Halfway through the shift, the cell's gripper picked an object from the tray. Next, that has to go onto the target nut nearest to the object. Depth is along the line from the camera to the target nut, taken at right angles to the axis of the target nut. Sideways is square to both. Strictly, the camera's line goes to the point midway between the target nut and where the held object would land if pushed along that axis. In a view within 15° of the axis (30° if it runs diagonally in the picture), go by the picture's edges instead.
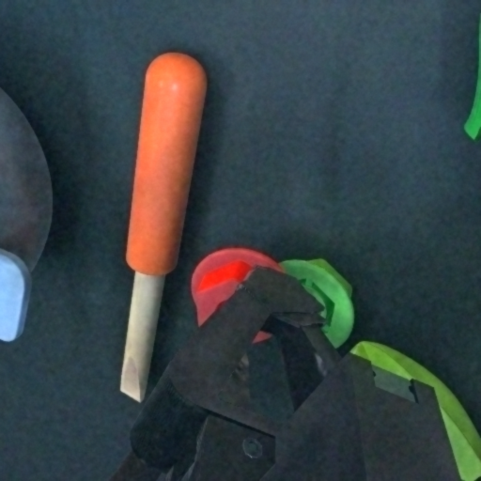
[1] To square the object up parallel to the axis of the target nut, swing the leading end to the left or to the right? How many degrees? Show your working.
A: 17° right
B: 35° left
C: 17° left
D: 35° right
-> Leading end at (242, 291)
10 mm back along its center line: (236, 309)
If it were straight, that would be at (227, 305)
The difference has a component of 9.3 px to the right
At about 3.17 px/mm, that's 9.3 / 3.17 = 2.9 mm
Its back end leans asin(2.9 / 10) = 17° that way, so its leading end points to the left
=> A
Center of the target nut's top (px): (302, 309)
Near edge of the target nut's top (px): (333, 278)
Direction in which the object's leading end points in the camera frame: [0.21, -0.50, 0.84]
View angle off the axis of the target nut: 38°
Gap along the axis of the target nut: 7.9 mm
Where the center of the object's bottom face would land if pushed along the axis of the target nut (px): (253, 281)
